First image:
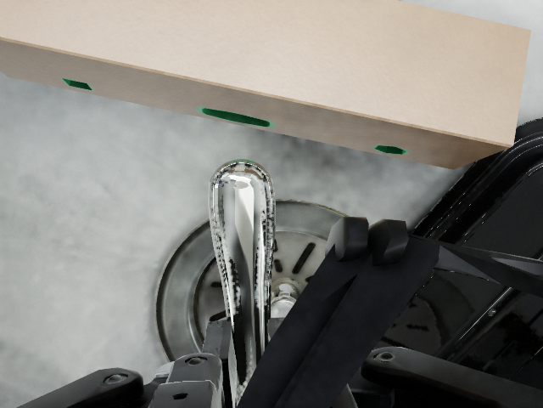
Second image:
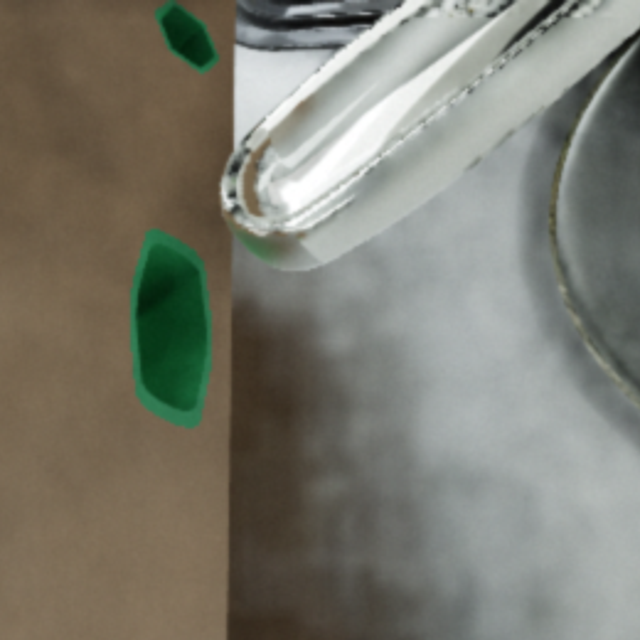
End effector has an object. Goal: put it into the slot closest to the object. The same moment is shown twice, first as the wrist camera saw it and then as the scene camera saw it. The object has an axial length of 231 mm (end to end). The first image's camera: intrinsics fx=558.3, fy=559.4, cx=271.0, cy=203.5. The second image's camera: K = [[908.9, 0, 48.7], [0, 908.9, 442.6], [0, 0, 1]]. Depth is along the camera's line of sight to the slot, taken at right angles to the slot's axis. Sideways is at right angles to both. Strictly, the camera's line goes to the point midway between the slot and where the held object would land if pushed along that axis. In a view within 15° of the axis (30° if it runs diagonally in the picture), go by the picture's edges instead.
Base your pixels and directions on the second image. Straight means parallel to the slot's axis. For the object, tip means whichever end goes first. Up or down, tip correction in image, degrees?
Up 2°

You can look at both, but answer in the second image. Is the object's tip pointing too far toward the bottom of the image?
Yes

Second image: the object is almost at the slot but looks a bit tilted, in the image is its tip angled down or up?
its tip is angled down.

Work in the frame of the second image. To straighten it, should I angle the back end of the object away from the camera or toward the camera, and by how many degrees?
Toward the camera, 17 degrees

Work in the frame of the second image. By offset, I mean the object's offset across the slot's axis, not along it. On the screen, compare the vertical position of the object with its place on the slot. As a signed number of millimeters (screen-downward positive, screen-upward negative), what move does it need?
+4 mm

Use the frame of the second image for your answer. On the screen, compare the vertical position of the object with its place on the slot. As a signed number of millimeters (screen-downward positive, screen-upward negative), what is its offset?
-4 mm

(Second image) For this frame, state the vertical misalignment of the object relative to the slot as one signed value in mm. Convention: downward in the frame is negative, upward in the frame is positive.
+4 mm
